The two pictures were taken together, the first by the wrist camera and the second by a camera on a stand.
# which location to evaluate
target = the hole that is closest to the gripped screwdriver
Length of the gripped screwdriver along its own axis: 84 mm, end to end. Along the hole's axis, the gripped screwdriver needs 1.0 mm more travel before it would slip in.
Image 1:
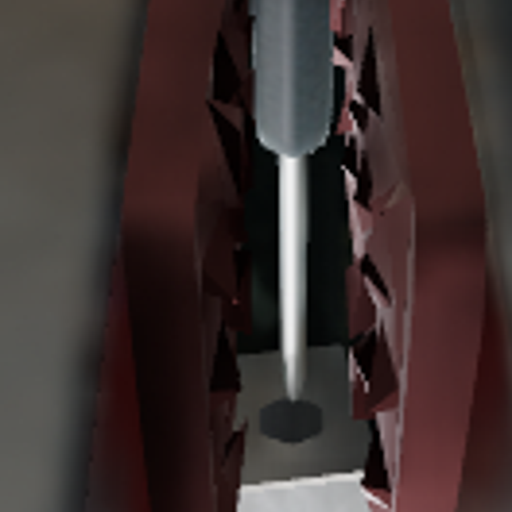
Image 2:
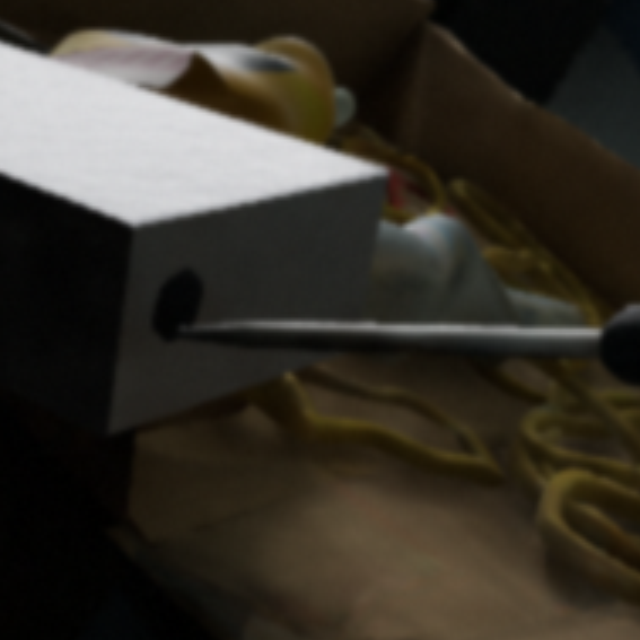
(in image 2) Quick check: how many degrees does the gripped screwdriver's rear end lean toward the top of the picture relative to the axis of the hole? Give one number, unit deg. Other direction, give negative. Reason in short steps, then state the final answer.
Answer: Leading end at (180, 333)
30 mm back along its center line: (579, 344)
If it were straight, that would be at (553, 494)
The difference has a component of 147.4 px toward the top of the picture
At about 16.72 px/mm, that's 147.4 / 16.72 = 8.8 mm
Its rear end leans asin(8.8 / 30) = 17° that way, so its leading end points toward the bottom of the picture
=> 17
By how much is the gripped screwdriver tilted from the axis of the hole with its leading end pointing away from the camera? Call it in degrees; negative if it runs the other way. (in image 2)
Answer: 4
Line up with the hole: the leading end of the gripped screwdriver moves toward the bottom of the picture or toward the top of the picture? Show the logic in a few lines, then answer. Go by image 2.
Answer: Leading end at (180, 333), hole at (178, 305)
Gap along the axis ≈ 1.0 mm
Pushed straight in, it lands at (170, 328)
Its miss has a component of 24.4 px toward the bottom of the picture
Scale that way ≈ 14.12 px/mm
Offset = 24.4 / 14.12 = 1.7 mm
=> Up
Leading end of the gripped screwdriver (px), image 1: (294, 397)
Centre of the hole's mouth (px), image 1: (291, 420)
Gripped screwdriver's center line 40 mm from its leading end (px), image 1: (291, 49)
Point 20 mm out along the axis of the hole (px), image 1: (290, 216)
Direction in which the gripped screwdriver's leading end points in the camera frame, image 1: [0.01, 0.72, 0.69]
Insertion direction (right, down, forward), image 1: [0.00, 0.90, 0.44]
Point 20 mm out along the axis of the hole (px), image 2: (412, 404)
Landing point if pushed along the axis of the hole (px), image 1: (294, 406)
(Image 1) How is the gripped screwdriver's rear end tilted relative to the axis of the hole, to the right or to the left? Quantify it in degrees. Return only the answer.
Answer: 0°
